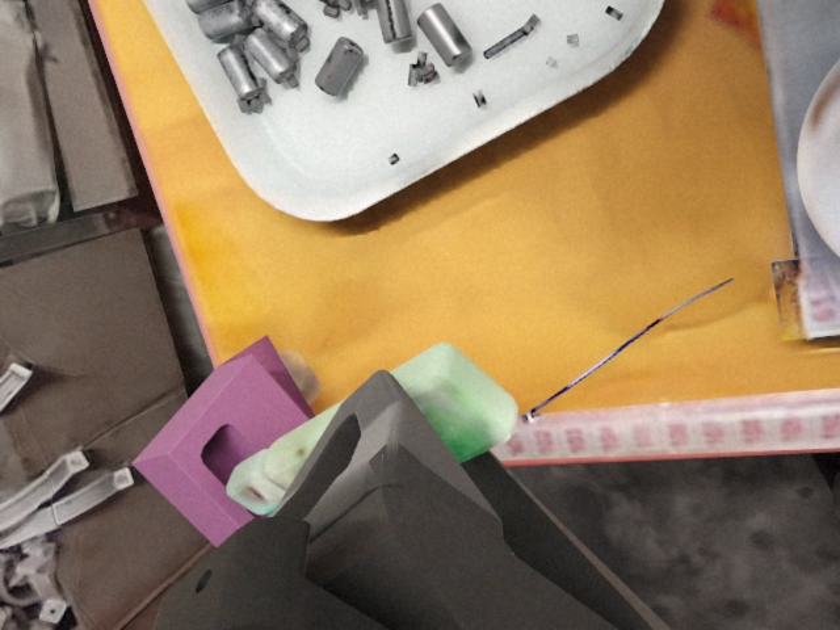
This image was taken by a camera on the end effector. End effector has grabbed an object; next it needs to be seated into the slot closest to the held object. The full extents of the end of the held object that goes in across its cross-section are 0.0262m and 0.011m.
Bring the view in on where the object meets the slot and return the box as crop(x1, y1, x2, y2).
crop(90, 190, 530, 630)
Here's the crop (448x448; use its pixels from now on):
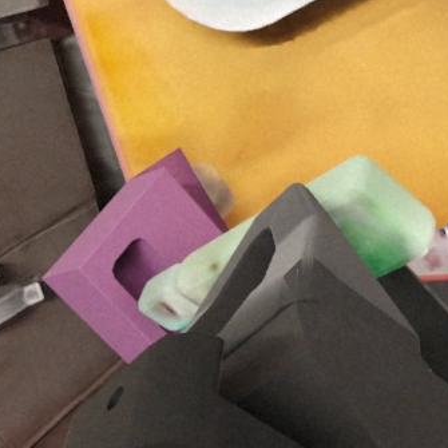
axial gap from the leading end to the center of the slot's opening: 7 mm
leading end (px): [174, 318]

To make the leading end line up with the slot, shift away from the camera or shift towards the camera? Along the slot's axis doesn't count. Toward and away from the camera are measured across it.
away

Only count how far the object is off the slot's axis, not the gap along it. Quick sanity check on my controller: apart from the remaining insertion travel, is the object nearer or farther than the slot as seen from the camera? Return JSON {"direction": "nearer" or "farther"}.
{"direction": "nearer"}

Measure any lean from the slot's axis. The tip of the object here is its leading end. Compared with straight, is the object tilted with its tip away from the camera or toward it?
It's tilted with its tip toward the camera.

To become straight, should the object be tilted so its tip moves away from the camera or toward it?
It should be tilted so its tip moves away from the camera.
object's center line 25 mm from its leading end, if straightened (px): [232, 308]
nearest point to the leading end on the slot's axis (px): [172, 285]
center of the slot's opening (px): [158, 288]
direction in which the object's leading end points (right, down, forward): [-0.69, 0.44, 0.58]

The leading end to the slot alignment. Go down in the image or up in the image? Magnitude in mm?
9 mm up

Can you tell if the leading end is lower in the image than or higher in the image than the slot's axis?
lower
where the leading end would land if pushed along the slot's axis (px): [160, 320]

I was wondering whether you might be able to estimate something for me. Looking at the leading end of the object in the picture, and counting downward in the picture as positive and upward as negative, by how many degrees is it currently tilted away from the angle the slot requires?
+11°

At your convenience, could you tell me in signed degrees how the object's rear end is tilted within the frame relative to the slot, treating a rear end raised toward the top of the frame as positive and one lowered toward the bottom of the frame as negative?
+11°

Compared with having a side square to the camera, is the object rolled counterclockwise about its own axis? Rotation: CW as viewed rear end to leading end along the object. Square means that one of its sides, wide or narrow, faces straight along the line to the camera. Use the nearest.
yes

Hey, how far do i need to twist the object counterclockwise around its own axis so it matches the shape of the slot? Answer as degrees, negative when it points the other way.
-9

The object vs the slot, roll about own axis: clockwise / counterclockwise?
counterclockwise
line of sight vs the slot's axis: 35°
